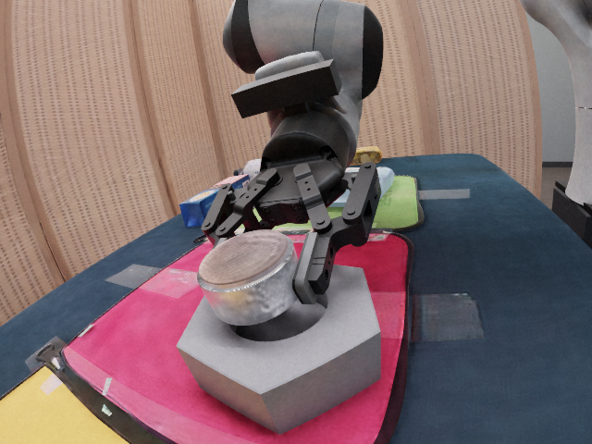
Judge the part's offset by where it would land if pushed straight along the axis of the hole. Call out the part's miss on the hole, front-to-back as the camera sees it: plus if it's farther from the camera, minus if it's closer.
+3.7 mm
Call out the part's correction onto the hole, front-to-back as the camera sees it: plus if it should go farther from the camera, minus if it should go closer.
-3.7 mm
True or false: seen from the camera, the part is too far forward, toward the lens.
False
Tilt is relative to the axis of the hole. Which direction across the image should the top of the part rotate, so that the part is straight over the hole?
Right
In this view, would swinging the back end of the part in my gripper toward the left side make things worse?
Yes
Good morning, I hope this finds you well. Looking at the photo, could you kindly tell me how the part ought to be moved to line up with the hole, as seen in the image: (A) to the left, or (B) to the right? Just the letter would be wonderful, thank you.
B
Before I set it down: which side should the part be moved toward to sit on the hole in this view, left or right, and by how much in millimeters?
Right, 8.6 millimeters
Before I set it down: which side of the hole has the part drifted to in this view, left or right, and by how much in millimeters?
Left, 8.6 millimeters
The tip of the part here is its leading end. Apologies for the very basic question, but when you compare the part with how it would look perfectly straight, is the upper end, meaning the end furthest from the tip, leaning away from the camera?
No
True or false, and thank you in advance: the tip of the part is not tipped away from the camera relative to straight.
False
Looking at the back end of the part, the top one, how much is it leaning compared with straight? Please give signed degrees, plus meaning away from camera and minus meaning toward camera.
-4°
